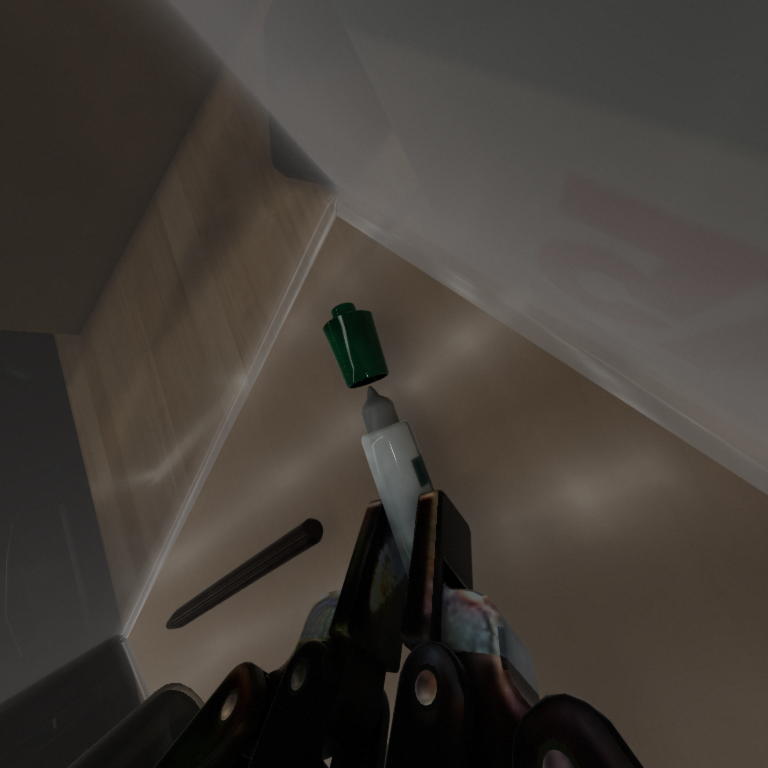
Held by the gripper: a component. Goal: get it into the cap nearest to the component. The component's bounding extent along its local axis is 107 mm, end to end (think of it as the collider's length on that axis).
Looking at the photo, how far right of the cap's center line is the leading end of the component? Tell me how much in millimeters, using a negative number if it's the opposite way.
-0.4
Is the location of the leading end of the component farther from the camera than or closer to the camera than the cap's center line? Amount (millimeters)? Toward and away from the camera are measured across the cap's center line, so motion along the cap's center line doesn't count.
Hard to tell from this view: somewhere between 6.0 mm closer and 4.0 mm farther. I'd look again from closer, or from another side.
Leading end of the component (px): [369, 386]
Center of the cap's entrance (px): [368, 380]
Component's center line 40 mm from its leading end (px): [410, 500]
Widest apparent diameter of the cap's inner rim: 40 px
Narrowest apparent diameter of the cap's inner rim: 6 px
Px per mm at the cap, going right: 3.0
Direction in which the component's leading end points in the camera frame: [-0.34, -0.93, 0.14]
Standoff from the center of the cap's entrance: 1.4 mm
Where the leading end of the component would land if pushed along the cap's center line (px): [367, 382]
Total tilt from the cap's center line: 1 deg
